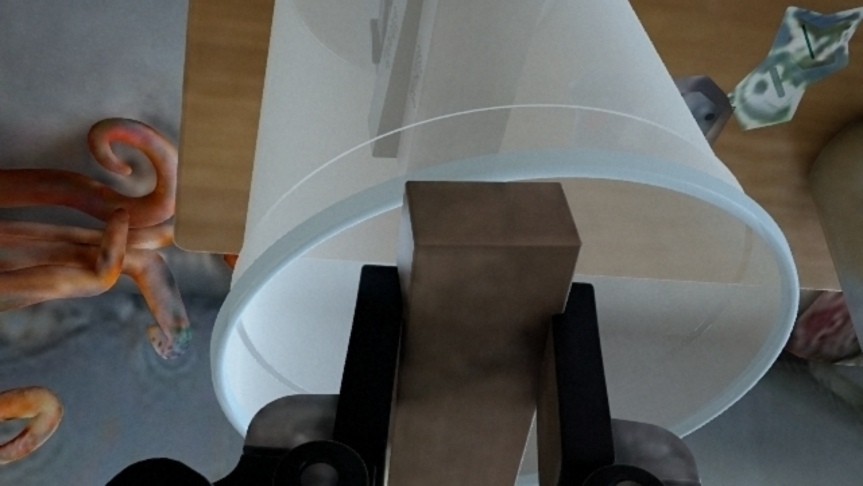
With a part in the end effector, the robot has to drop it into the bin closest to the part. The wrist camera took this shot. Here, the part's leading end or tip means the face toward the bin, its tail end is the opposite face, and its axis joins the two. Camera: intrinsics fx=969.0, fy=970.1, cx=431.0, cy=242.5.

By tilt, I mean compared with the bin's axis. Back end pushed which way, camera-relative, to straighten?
Away from the camera.

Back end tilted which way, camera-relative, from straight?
Toward the camera.

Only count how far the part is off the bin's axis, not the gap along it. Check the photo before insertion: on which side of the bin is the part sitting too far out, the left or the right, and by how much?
The left, 9.1 mm

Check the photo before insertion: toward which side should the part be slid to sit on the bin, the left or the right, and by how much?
The right, 9.1 mm

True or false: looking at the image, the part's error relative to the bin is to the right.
False

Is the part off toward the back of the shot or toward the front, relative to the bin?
Toward the front

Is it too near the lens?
Yes

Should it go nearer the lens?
No
